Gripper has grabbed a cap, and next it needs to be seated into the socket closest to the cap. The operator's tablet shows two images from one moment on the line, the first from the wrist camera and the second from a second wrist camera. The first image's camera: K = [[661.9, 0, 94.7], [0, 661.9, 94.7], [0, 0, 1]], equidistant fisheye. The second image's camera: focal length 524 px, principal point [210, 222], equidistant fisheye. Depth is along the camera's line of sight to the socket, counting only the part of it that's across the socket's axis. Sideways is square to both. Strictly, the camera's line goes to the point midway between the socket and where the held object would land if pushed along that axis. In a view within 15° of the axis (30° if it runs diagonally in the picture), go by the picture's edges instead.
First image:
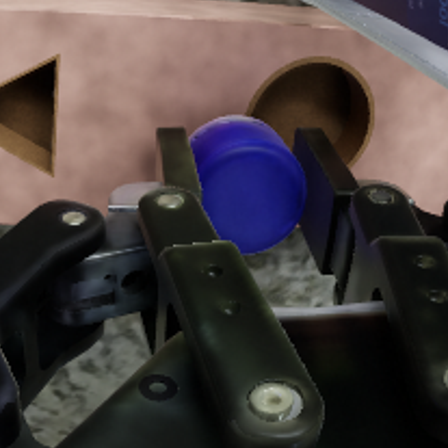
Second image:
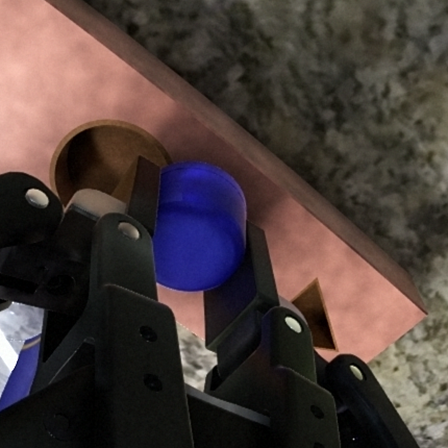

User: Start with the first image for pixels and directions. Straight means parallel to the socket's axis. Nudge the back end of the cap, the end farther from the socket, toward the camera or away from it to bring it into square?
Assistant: Away from it

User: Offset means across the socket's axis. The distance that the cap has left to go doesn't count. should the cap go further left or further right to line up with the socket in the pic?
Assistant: further right
